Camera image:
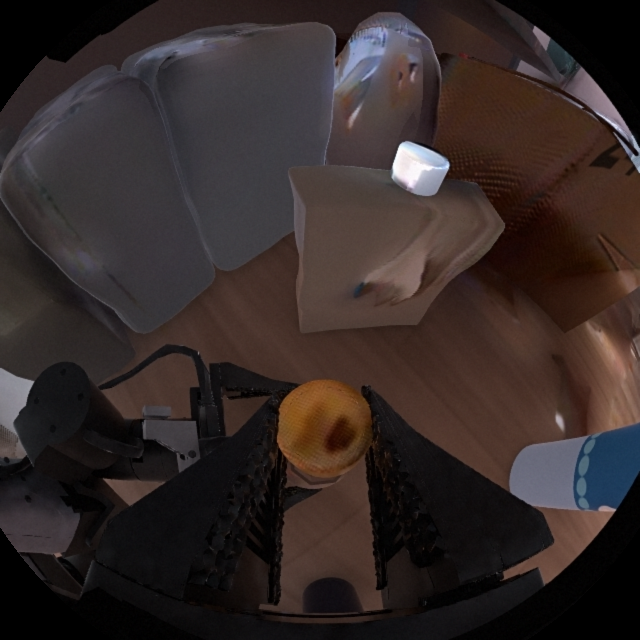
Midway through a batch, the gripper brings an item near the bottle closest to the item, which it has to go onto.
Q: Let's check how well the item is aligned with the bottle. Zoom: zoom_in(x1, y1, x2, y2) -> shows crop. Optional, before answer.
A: zoom_in(240, 340, 430, 530)
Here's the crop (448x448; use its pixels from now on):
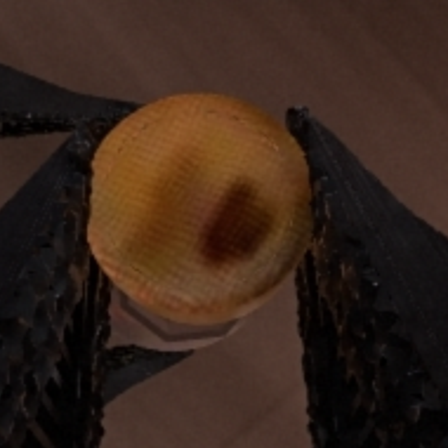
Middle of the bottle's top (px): [188, 273]
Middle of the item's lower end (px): [201, 227]
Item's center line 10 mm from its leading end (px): [200, 213]
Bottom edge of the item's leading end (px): [201, 325]
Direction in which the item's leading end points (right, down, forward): [0.04, 0.62, 0.79]
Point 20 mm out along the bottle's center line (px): [197, 286]
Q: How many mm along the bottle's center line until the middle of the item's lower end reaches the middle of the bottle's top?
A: Unclear from nearly end-on: roughly 0 to 13 mm. A side view would settle it.
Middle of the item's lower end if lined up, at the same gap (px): [192, 279]
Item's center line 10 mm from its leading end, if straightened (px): [207, 229]
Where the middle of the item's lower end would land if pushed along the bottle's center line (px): [196, 226]
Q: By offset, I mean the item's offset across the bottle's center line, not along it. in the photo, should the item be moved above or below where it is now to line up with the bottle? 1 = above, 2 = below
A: 2
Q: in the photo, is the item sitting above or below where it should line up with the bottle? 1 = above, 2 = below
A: 1
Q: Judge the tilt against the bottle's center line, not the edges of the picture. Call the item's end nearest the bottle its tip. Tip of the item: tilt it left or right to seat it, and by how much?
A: Left by 6°
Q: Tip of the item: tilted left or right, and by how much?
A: Right by 6°
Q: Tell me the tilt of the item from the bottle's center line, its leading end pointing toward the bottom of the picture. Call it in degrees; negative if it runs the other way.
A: 14
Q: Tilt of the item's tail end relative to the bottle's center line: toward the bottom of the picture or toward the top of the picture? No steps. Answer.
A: Up
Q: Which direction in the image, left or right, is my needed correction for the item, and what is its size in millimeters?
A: Left, 1.5 mm
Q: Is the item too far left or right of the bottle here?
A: right
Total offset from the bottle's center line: 8.6 mm
